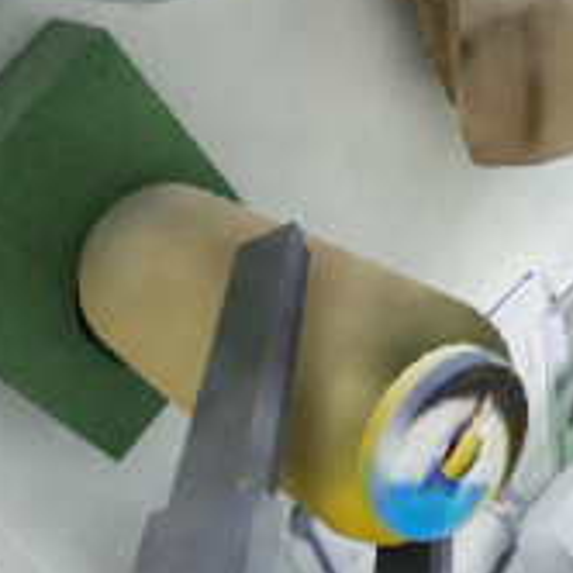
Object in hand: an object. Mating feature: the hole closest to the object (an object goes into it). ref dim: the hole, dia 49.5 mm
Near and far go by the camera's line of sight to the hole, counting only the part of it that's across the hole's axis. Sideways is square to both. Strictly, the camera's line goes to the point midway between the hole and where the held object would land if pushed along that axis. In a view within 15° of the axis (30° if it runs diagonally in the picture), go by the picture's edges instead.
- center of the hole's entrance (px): [154, 284]
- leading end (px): [159, 270]
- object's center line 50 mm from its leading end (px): [254, 328]
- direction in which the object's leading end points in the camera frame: [-0.51, -0.24, 0.83]
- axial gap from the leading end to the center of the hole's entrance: 4.9 mm
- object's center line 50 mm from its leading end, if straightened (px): [277, 345]
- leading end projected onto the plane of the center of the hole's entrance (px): [149, 264]
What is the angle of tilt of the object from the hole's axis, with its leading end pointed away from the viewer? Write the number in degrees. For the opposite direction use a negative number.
10
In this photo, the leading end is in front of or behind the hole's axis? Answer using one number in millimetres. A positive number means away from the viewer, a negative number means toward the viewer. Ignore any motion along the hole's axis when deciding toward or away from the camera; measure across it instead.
-5.3
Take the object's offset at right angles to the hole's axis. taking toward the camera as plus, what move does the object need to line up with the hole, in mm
-5.3 mm
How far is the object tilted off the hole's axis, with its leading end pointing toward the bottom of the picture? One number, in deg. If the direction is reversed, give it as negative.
0
